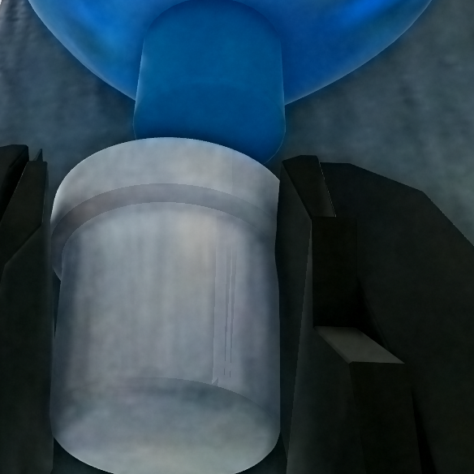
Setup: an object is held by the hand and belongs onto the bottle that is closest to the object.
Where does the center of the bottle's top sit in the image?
(208, 133)
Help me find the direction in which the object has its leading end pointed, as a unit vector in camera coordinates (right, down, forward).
[0.06, -0.67, 0.74]
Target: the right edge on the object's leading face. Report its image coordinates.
(293, 221)
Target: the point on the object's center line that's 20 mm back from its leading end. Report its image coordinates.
(164, 398)
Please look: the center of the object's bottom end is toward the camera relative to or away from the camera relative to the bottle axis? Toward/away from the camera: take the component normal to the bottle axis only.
Away
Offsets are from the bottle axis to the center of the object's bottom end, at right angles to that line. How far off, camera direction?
9.8 mm too far from the camera.
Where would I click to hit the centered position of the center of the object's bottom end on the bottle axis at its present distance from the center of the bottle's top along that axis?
(207, 158)
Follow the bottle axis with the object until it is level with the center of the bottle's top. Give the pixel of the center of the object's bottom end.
(175, 190)
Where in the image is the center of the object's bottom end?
(173, 215)
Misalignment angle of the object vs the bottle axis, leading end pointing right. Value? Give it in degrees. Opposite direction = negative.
-1
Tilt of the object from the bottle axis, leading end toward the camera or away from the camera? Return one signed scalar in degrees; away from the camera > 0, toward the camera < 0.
1
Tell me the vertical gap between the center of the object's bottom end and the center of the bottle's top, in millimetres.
3.3 mm
